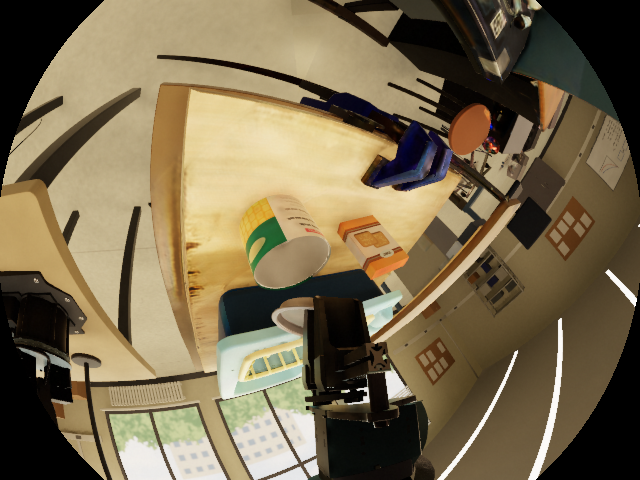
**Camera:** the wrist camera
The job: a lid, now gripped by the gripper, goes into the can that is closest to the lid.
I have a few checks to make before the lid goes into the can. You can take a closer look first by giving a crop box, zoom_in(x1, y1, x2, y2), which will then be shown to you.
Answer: zoom_in(190, 200, 370, 380)
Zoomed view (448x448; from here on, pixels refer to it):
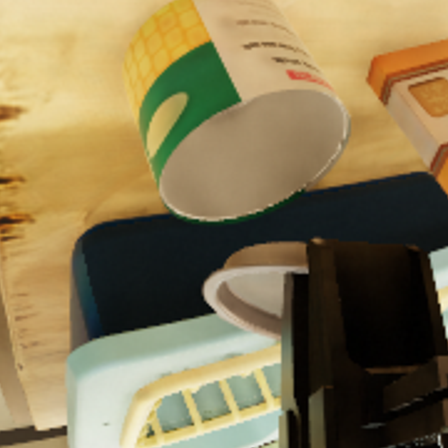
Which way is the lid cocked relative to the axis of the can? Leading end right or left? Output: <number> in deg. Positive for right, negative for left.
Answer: 33
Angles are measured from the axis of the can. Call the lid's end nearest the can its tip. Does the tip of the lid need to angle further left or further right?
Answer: Further left
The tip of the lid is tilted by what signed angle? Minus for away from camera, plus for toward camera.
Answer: -10°
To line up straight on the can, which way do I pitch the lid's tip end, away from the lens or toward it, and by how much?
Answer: Toward the lens, 10°
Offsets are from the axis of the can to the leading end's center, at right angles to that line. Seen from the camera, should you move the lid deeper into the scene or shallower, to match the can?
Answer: Shallower
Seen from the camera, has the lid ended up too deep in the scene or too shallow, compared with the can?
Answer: Too deep
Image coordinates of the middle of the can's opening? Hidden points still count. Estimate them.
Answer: (257, 160)
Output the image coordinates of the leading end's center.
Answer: (322, 288)
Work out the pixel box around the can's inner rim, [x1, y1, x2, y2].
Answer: [162, 87, 345, 218]
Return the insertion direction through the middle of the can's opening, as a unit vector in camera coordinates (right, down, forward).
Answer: [-0.44, -0.69, 0.57]
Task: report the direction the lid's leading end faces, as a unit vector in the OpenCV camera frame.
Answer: [0.14, -0.73, 0.67]
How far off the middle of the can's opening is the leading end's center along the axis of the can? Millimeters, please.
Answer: 45.6 mm
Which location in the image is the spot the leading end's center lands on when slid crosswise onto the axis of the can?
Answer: (320, 283)
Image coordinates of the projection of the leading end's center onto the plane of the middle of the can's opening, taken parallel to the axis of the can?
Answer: (261, 168)
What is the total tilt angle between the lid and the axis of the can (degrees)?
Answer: 34°
